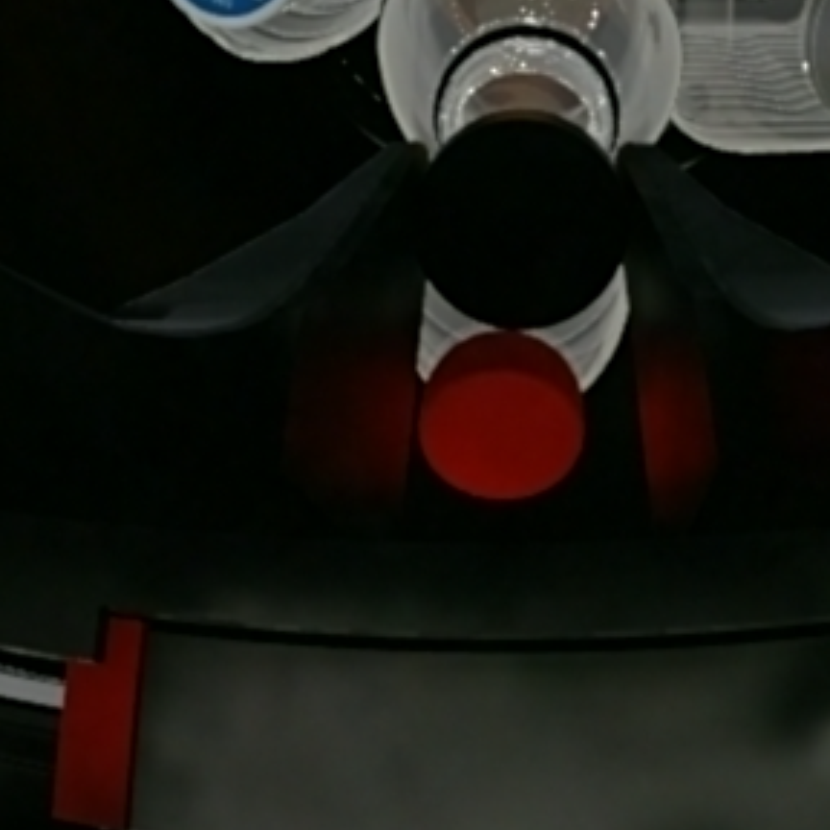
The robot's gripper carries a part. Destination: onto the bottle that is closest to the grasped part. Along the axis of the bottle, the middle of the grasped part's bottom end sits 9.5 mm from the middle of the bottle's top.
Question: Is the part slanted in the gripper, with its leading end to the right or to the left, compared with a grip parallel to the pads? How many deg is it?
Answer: 0.4° left
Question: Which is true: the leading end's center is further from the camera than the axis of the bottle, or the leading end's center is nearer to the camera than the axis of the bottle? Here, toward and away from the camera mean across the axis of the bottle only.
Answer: Further
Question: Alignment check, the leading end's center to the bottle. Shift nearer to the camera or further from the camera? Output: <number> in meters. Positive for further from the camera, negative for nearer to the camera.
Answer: -0.008
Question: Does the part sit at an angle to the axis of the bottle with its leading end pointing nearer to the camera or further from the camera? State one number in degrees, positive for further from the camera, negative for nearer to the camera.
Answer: 9.5
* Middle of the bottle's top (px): [524, 141]
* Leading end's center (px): [521, 210]
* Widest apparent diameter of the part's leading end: 207 px
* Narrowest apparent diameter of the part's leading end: 200 px
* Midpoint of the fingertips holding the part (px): [519, 130]
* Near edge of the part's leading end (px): [528, 108]
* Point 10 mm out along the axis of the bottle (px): [523, 163]
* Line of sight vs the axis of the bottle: 18.4°
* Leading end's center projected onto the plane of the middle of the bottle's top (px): [523, 187]
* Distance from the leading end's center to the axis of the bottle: 0.008 m
